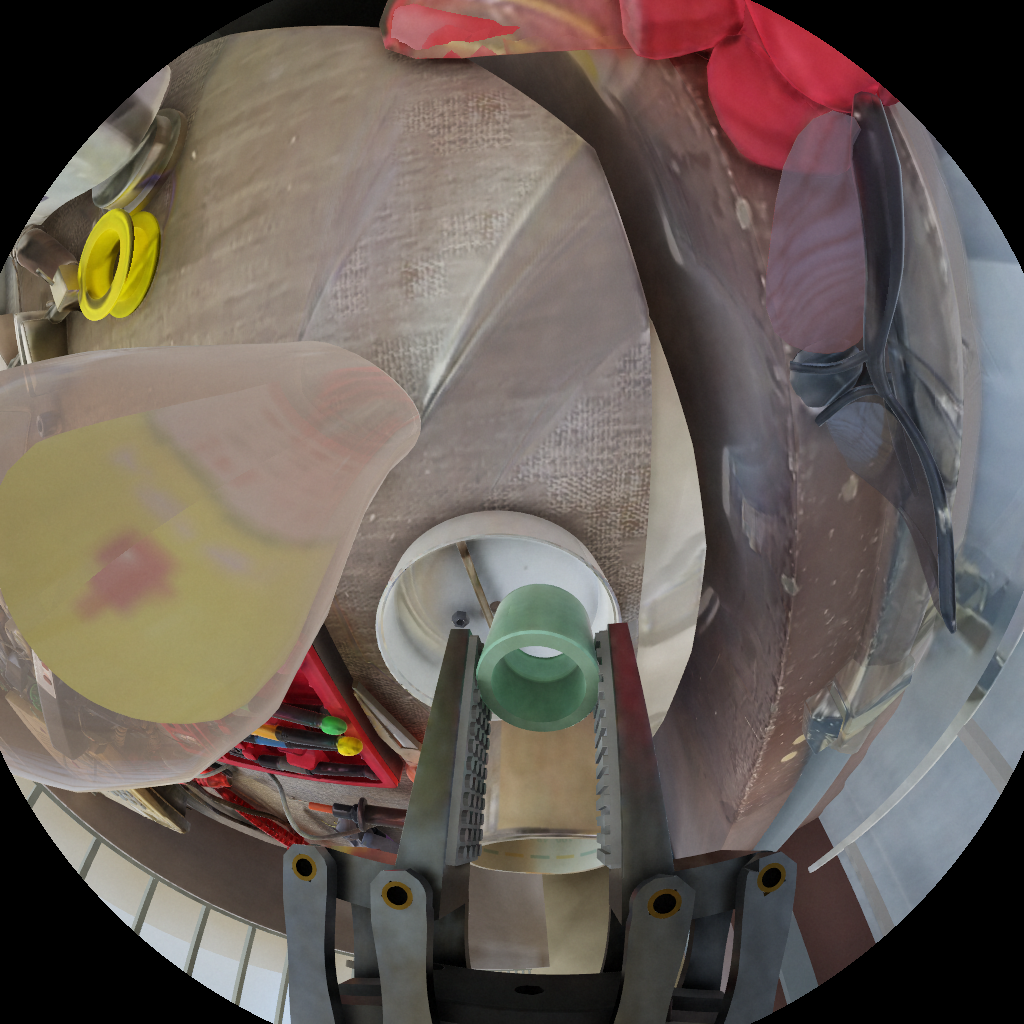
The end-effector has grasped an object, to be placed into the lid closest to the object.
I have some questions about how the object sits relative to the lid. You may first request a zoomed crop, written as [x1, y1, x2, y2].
[220, 280, 800, 860]
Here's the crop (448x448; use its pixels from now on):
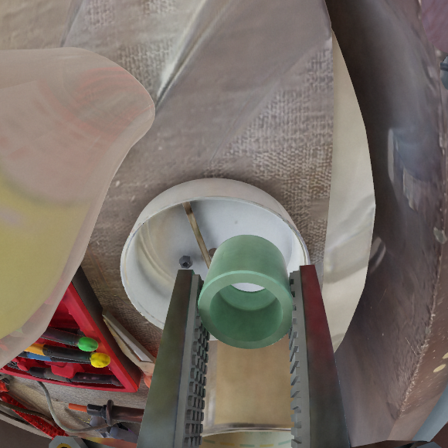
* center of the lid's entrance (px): (215, 282)
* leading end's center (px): (249, 267)
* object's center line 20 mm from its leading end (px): (247, 293)
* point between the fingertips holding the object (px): (247, 293)
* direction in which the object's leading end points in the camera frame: [0.10, -0.15, 0.98]
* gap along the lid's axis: 19.8 mm
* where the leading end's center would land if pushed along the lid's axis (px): (244, 238)

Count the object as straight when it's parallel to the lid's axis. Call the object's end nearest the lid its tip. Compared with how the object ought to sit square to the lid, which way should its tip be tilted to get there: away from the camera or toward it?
Toward it

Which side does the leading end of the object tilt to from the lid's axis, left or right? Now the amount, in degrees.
7 degrees right

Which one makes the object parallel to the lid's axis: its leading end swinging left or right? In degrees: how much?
7 degrees left

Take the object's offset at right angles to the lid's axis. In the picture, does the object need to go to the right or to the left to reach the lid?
It needs to go to the left.

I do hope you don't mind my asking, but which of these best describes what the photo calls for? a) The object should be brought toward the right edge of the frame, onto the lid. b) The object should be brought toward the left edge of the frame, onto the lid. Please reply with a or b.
b

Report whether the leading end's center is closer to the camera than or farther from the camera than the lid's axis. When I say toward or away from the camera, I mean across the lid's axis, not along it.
closer

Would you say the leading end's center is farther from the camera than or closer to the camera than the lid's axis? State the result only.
closer
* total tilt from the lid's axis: 16 degrees
